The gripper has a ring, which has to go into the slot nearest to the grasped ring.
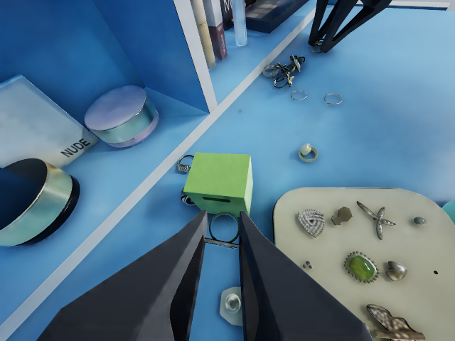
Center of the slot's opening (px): (216, 199)
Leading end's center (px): (227, 212)
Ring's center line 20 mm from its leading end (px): (221, 244)
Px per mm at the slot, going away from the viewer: 0.5
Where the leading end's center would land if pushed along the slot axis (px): (229, 199)
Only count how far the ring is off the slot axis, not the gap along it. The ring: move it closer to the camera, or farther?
Farther
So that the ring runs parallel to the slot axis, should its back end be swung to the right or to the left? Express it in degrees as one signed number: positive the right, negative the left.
0
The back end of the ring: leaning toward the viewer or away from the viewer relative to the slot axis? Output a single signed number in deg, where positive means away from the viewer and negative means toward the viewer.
0
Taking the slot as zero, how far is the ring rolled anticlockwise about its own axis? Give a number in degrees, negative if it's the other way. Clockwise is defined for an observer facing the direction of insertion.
-14
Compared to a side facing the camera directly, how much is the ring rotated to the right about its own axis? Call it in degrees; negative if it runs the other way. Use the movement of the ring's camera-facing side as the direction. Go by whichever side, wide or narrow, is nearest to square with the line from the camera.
1
